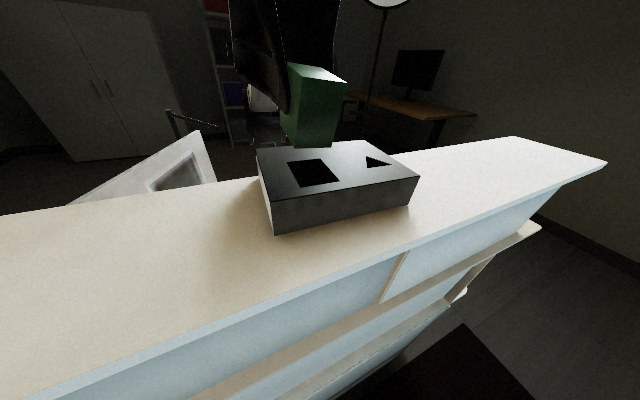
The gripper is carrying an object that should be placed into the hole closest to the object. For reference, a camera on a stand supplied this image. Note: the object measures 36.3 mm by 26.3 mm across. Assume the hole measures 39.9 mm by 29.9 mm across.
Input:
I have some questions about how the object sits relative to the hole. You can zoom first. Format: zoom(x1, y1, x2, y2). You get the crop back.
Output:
zoom(230, 40, 440, 250)
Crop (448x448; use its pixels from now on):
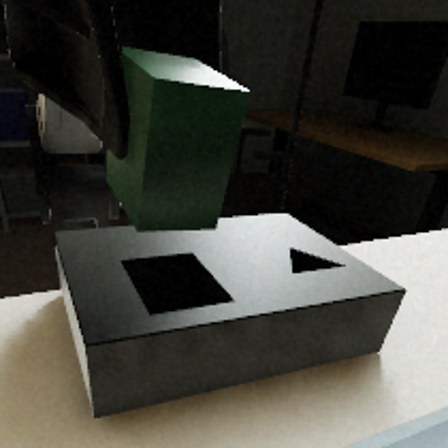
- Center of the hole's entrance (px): (173,279)
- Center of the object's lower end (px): (158,203)
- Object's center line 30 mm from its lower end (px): (172,103)
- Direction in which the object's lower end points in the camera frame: [-0.19, 0.72, 0.67]
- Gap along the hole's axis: 24.6 mm
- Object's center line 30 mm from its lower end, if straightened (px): (159,99)
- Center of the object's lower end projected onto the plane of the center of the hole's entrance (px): (158,270)
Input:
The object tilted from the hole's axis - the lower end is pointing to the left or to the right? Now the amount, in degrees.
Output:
Left, 7.2 degrees
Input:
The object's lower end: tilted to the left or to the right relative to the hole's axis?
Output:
Left
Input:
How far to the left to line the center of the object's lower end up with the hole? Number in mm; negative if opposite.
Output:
-5.9
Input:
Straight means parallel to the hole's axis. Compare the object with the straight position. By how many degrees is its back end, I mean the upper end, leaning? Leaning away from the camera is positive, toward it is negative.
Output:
-5.9°
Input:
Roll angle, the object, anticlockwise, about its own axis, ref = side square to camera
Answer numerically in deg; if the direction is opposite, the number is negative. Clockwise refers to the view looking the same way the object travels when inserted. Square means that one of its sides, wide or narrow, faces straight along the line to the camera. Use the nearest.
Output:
23.2
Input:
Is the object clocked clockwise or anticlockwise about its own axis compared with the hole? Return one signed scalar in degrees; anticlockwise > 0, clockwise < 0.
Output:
2.7
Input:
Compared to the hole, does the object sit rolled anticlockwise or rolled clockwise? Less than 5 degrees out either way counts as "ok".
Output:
ok
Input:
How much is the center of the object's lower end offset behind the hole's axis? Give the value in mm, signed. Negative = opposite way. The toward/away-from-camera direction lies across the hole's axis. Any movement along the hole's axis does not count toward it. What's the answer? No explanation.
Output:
7.0
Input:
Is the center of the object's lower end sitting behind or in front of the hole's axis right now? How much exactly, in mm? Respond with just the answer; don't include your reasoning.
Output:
Behind, 7.0 mm
